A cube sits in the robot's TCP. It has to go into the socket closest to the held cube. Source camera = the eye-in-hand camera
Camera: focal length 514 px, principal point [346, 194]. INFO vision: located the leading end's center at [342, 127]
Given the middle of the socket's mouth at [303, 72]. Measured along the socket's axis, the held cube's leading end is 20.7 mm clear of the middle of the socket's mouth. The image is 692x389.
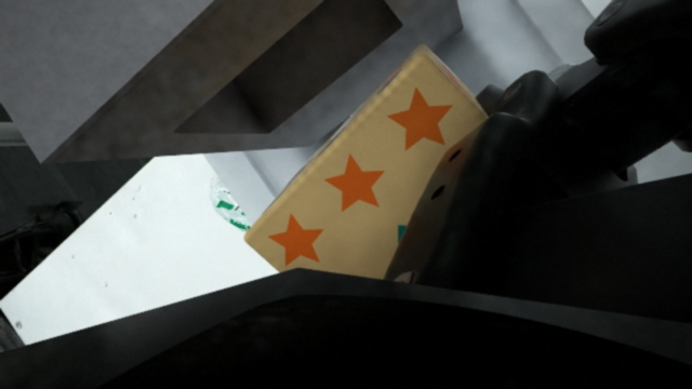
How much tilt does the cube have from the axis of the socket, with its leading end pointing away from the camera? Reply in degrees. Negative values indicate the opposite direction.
-11.3

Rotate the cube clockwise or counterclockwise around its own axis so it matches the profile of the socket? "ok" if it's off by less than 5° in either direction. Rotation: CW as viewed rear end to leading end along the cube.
ok

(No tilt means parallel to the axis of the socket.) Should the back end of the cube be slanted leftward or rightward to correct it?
It should be slanted leftward.

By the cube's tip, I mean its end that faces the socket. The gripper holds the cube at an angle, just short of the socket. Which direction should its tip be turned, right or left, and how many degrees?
Right, 11.2 degrees

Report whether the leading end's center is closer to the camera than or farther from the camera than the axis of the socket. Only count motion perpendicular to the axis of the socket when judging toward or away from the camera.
closer

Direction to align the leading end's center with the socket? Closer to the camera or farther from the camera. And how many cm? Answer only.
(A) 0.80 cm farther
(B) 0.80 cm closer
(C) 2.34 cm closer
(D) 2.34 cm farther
A
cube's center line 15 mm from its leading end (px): [383, 166]
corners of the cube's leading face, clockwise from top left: [422, 41], [421, 50], [239, 239], [296, 171]
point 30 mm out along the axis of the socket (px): [363, 159]
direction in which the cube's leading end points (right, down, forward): [-0.72, -0.68, -0.12]
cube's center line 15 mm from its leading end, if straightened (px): [375, 173]
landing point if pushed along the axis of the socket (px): [298, 64]
